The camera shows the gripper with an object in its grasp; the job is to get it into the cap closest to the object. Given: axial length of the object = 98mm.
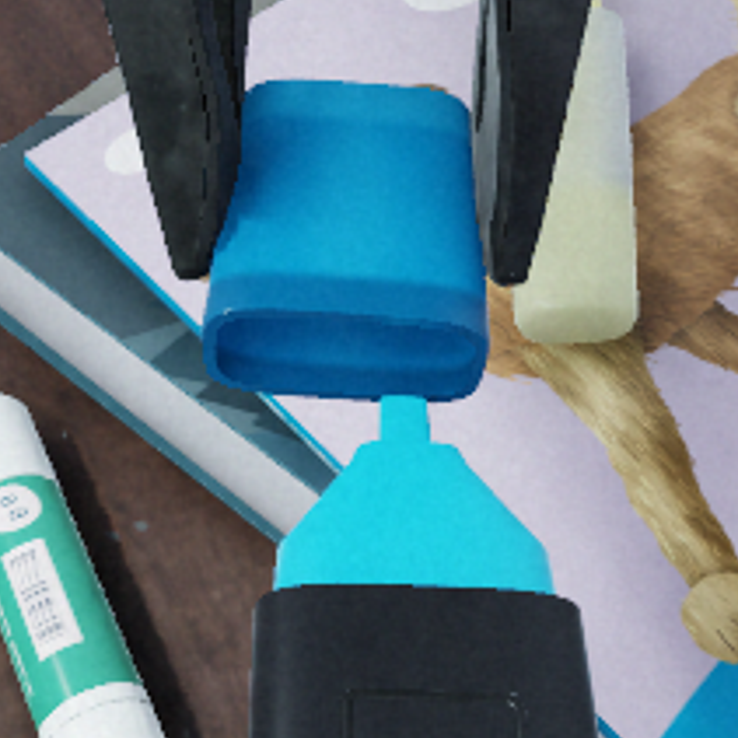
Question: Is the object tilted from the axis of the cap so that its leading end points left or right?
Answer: Left
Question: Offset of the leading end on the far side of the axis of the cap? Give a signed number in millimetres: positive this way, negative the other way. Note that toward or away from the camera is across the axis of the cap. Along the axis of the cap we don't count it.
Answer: 3.5
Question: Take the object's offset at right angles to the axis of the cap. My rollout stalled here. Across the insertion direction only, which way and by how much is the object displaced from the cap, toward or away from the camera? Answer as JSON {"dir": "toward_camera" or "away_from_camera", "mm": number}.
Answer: {"dir": "away_from_camera", "mm": 3.5}
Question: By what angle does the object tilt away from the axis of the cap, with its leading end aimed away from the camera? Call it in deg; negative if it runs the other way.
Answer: 5
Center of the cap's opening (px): (344, 358)
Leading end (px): (402, 398)
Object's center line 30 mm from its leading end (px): (417, 678)
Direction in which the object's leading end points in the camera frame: [-0.01, -0.76, 0.65]
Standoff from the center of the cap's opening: 1.9 mm
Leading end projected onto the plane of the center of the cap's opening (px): (402, 382)
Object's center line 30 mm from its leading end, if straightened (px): (398, 693)
